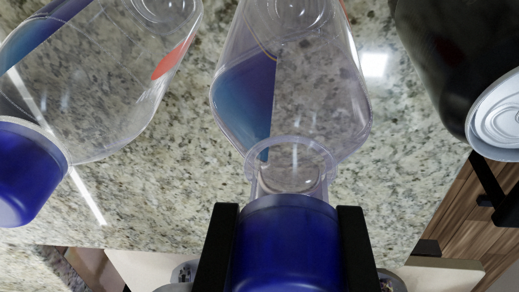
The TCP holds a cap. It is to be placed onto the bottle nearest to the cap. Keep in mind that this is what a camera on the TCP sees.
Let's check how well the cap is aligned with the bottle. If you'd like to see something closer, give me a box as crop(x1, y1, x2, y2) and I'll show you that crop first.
crop(210, 122, 380, 292)
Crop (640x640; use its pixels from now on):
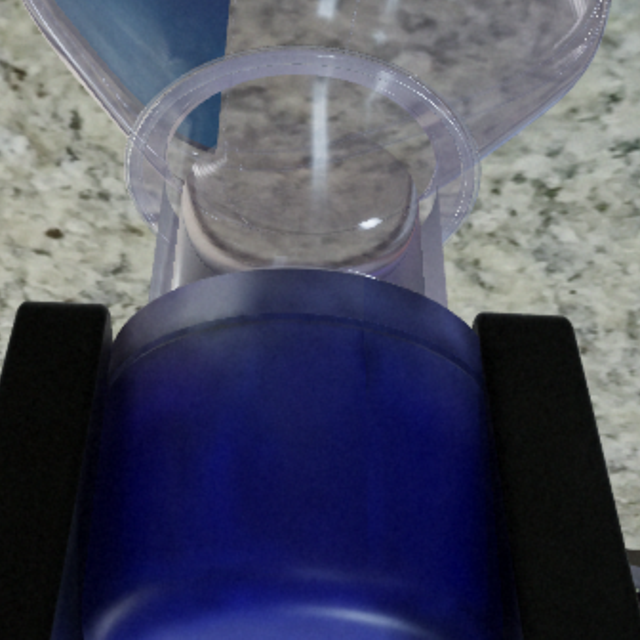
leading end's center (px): [298, 375]
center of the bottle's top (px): [295, 353]
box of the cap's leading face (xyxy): [109, 265, 492, 463]
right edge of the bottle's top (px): [452, 360]
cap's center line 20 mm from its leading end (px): [294, 630]
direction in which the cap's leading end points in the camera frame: [0.08, -0.73, 0.68]
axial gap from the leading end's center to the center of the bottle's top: 2.3 mm
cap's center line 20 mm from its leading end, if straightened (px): [292, 623]
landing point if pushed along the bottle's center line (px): [298, 351]
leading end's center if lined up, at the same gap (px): [294, 377]
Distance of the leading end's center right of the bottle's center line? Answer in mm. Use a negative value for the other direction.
0.3
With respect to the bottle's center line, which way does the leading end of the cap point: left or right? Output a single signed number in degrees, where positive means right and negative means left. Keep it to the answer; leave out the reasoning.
0
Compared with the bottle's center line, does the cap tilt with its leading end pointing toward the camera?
yes
